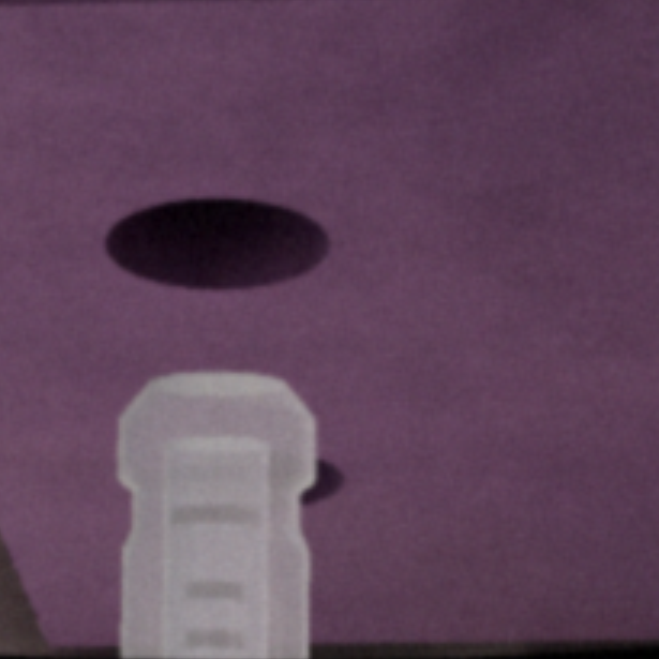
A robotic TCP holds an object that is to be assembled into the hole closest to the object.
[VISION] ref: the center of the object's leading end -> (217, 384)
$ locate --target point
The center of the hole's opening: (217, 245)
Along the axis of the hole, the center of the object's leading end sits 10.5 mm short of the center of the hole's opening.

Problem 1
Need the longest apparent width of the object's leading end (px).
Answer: 186 px
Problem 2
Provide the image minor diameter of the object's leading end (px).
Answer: 33 px
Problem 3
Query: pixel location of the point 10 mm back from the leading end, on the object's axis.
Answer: (215, 580)
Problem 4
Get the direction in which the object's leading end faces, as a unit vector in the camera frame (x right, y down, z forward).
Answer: [0.01, -0.98, 0.18]
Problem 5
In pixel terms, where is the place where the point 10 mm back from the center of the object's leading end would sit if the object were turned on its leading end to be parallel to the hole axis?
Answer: (216, 572)
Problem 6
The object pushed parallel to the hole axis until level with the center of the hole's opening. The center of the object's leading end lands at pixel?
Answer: (218, 197)
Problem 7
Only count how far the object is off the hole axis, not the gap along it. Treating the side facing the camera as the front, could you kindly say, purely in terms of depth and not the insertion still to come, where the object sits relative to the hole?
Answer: In front of it
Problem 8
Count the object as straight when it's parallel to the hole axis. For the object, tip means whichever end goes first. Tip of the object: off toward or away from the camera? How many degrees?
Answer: Toward, 11°
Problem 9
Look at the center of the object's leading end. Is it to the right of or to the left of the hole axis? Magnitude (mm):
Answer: right, 0.1 mm
